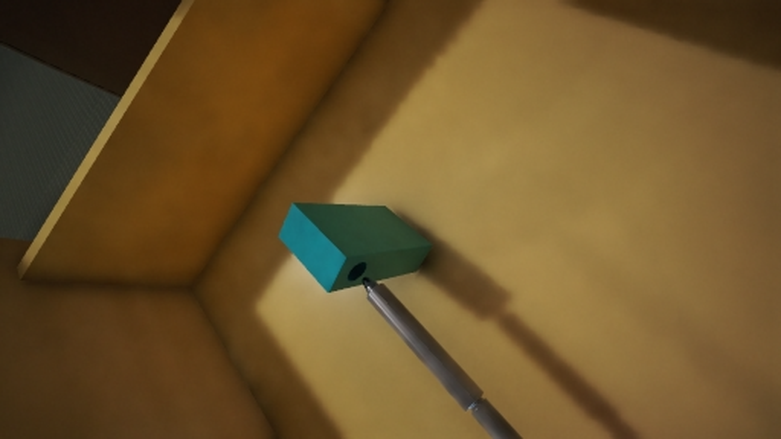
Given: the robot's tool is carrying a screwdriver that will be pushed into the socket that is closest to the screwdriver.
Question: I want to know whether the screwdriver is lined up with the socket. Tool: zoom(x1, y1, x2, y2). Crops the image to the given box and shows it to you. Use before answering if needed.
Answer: zoom(300, 210, 460, 370)
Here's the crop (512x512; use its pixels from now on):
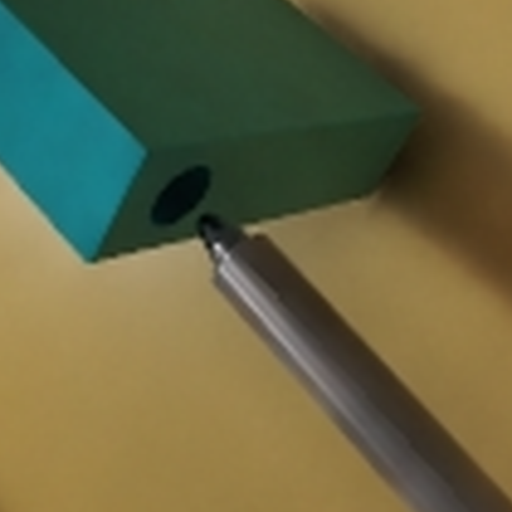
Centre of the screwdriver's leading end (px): [200, 215]
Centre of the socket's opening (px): [181, 196]
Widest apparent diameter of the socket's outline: 79 px
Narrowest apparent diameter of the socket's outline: 36 px
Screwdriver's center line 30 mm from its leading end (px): [377, 411]
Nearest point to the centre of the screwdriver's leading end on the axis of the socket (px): [199, 214]
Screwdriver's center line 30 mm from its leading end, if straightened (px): [382, 401]
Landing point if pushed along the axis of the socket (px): [182, 197]
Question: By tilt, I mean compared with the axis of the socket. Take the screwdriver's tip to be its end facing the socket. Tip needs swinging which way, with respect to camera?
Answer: Away from the camera.
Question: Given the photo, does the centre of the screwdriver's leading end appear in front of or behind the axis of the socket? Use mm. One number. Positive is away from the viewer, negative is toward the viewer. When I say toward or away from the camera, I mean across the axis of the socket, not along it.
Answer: 0.4
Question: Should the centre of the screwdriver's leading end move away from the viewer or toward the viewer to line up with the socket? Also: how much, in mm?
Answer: Toward, 0.4 mm
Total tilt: 4°
